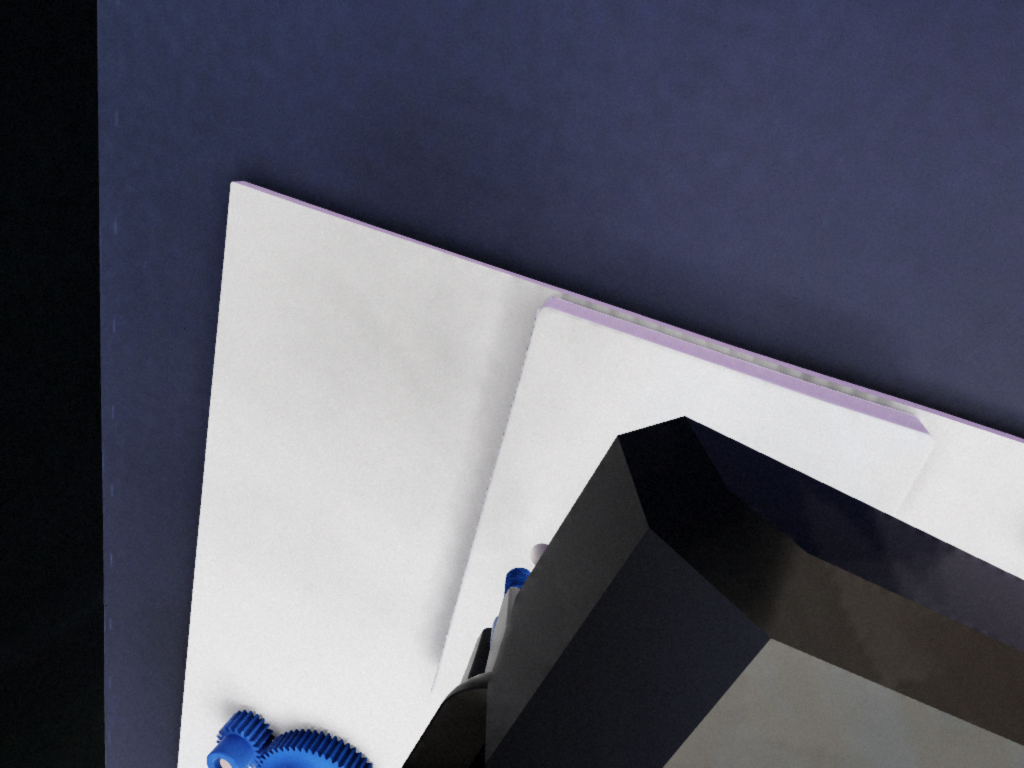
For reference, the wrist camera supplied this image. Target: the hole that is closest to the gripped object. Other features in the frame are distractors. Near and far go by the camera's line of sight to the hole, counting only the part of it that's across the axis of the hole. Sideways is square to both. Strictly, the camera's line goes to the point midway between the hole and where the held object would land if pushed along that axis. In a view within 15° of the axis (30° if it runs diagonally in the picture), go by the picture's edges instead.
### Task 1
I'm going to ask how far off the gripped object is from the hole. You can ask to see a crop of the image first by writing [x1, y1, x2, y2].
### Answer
[490, 510, 600, 620]
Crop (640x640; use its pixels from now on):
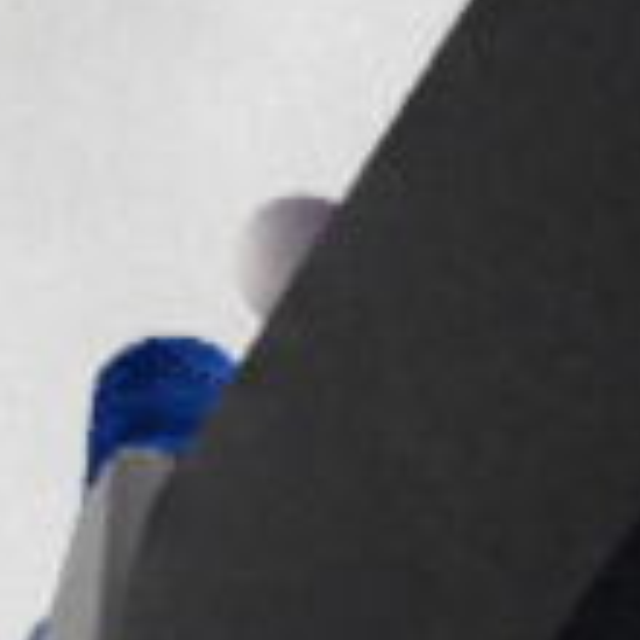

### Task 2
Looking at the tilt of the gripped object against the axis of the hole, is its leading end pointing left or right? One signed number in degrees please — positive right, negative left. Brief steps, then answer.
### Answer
Leading end at x=170, y=395
10 mm back along its center line: x=160, y=530
If it were straight, that would be at x=113, y=512
The difference has a component of 49.8 px right
At about 21.03 px/mm, that's 49.8 / 21.03 = 2.4 mm
Its back end leans asin(2.4 / 10) = 14° that way, so its leading end points left
Final answer: -14

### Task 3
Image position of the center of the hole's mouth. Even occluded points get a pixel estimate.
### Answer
x=313, y=272

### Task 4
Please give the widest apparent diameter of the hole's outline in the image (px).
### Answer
172

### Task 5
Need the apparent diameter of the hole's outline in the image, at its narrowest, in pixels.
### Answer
139

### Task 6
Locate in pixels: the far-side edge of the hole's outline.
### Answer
x=283, y=335

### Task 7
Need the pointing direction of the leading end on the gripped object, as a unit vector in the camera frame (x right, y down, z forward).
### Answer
[0.06, -0.37, 0.93]

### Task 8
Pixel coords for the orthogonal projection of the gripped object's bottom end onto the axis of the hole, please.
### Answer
x=247, y=419

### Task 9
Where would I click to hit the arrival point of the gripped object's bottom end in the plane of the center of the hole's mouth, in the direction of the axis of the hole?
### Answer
x=241, y=249
